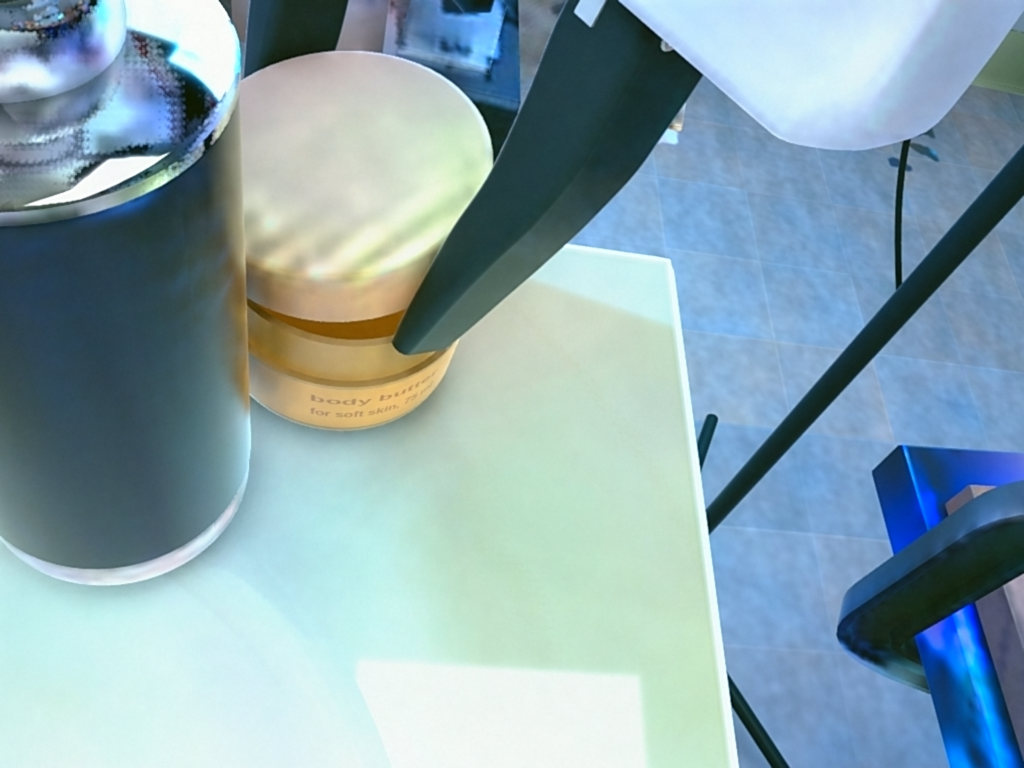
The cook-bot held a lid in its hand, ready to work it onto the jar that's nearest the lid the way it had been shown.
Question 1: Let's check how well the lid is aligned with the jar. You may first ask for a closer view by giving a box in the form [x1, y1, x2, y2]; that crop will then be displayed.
[150, 10, 630, 490]
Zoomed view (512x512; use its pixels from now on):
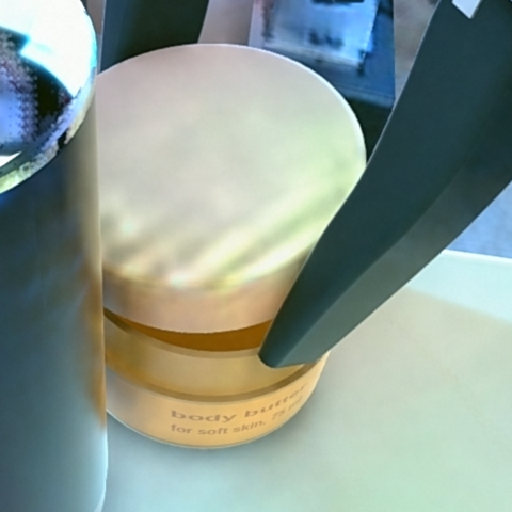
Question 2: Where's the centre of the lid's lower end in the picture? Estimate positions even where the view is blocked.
(211, 206)
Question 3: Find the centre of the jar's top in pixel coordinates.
(212, 248)
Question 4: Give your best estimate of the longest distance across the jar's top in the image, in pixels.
276 px
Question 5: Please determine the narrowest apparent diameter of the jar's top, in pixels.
202 px
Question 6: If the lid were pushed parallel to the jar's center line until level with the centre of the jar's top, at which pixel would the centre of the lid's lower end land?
(207, 239)
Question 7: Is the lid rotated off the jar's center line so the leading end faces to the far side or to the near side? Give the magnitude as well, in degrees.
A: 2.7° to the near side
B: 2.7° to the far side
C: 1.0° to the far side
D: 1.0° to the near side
B
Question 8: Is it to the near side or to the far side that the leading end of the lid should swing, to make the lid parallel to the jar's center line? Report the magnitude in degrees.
Near side, 2.7°
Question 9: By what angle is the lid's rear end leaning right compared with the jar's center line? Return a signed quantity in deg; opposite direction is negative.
-10.9
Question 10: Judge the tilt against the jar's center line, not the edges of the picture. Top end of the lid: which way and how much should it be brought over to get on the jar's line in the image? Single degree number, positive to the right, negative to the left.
10.9°
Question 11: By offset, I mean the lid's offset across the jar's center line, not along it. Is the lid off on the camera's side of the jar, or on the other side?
the other side
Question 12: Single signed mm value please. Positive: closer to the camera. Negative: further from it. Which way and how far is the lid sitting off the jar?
-2.7
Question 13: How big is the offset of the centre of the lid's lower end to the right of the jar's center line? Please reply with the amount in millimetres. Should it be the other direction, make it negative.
-1.2
